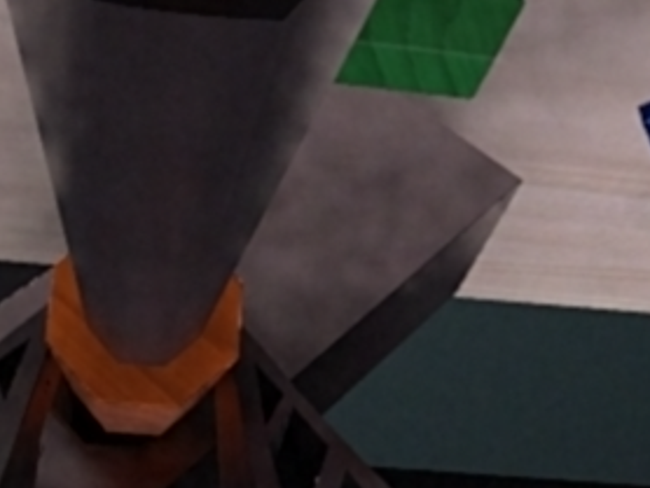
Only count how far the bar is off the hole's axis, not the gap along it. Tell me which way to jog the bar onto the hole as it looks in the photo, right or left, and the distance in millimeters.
Left, 3.0 millimeters
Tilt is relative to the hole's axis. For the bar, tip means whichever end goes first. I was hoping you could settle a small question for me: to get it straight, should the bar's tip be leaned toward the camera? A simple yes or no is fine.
Yes
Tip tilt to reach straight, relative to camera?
19° toward the camera.
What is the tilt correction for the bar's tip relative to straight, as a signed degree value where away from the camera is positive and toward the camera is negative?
-19°
